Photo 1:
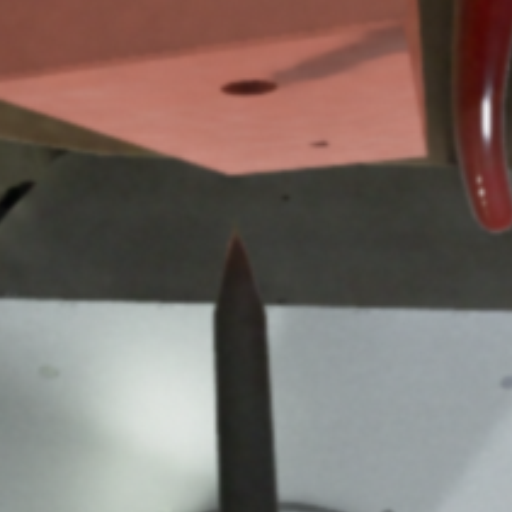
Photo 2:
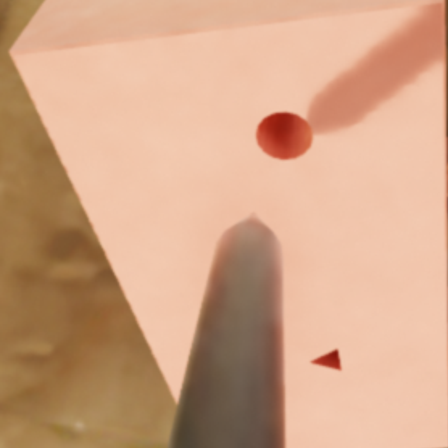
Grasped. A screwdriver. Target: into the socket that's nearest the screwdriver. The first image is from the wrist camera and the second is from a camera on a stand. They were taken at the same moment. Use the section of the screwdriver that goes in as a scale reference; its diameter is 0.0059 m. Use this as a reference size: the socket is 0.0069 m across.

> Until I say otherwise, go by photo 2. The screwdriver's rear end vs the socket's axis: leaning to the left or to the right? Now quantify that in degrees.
1 degree right

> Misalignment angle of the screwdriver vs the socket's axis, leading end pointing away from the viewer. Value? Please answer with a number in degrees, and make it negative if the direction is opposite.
22

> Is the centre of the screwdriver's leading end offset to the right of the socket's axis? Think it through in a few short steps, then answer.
Leading end at (253, 211), socket at (284, 136)
Gap along the axis ≈ 15.5 mm
Pushed straight in, it lands at (262, 128)
Its miss has a component of 22.6 px to the left
Scale that way ≈ 8.34 px/mm
Offset = 22.6 / 8.34 = 2.7 mm
Final answer: No

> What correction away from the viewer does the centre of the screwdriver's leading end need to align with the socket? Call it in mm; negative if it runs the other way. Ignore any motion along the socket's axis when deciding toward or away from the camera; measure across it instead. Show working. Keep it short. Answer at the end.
Photo 2: leading end at (253, 211), socket at (284, 136)
Photo 1: leading end at (234, 217), socket at (249, 88)
Let g be the gap along the axis, d the offset away from photo 2's camera, and s the offset to the right in photo 2
s ≈ -2.7 mm
In photo 2 it looks 7.9 mm out along the axis: 0.56 g + 0.83 d + 0.02 s = 7.9
In photo 1 it looks 14.8 mm out along the axis: 0.97 g + 0.26 d - 0.01 s = 14.8
Solving: g = 15.5 mm, d = -0.8 mm
Final answer: 0.8
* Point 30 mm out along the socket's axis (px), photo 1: (265, 337)
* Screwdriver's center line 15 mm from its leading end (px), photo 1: (241, 341)
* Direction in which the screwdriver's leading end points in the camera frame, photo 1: [-0.09, -0.92, 0.38]
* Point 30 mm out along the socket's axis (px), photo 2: (272, 326)
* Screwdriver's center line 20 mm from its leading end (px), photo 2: (245, 294)
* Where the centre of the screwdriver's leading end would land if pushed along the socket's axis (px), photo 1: (226, 87)

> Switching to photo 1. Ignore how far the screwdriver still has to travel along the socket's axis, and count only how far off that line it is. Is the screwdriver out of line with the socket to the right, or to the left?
left

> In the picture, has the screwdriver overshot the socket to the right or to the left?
It has overshot to the left.
